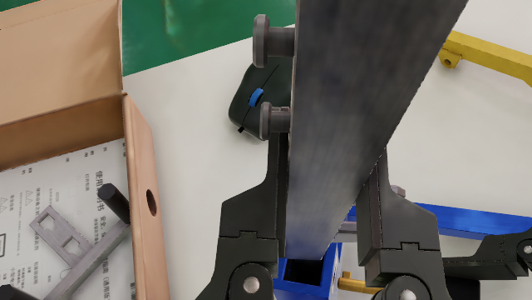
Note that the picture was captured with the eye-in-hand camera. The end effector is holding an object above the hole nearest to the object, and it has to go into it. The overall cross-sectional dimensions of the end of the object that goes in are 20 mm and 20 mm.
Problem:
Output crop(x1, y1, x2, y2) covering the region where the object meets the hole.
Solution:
crop(220, 130, 390, 300)
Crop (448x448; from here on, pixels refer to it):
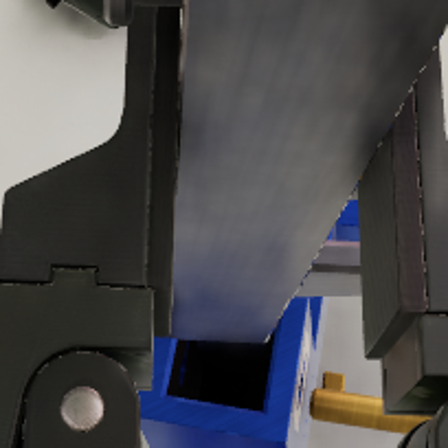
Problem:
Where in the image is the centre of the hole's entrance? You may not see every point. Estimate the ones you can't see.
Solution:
(222, 354)
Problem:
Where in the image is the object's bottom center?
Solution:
(218, 290)
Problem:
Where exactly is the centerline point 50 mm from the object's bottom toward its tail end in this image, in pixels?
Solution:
(232, 235)
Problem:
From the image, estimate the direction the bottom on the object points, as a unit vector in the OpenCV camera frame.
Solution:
[0.02, 0.35, 0.94]
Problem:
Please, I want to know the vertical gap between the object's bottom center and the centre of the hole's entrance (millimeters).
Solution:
21.9 mm
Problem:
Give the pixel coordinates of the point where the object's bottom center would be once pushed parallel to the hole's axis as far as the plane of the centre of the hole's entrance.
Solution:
(227, 328)
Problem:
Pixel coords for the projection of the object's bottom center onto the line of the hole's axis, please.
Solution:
(212, 319)
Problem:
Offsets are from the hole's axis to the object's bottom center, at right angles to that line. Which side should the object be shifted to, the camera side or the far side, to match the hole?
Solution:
The camera side, 5.4 mm.
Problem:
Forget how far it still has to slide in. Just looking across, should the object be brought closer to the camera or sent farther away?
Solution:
closer
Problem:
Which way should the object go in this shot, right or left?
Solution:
It should go left.
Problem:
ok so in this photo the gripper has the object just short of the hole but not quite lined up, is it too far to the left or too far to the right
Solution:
too far to the right
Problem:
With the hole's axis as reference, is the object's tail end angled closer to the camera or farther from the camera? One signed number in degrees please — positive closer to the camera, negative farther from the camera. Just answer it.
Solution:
12
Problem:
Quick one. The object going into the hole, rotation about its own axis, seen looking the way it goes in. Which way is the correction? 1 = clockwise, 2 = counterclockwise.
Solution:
1
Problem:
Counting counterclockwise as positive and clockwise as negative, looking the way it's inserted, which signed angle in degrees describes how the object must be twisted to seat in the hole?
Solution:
-8°
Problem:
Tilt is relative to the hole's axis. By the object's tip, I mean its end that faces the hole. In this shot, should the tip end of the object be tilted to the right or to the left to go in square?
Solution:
It should be tilted to the right.
